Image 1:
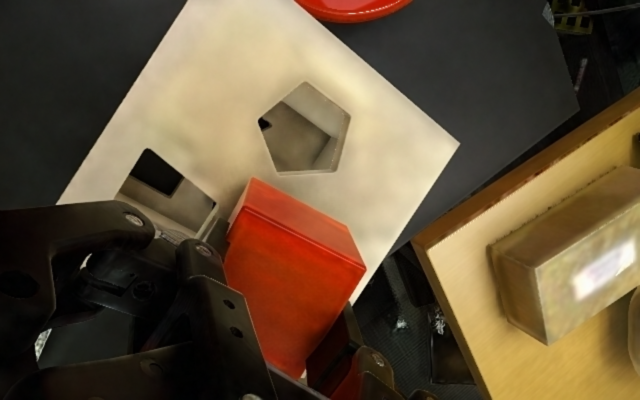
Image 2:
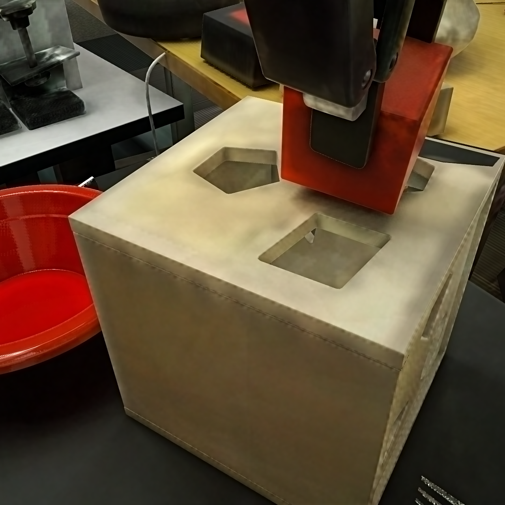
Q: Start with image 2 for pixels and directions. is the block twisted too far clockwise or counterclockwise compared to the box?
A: counterclockwise
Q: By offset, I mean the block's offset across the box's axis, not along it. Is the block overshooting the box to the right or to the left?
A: right
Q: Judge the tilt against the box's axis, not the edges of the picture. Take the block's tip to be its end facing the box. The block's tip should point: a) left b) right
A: b
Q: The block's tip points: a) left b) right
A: a
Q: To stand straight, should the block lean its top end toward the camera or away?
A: away
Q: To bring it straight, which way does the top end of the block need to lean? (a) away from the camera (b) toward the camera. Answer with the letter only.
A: a
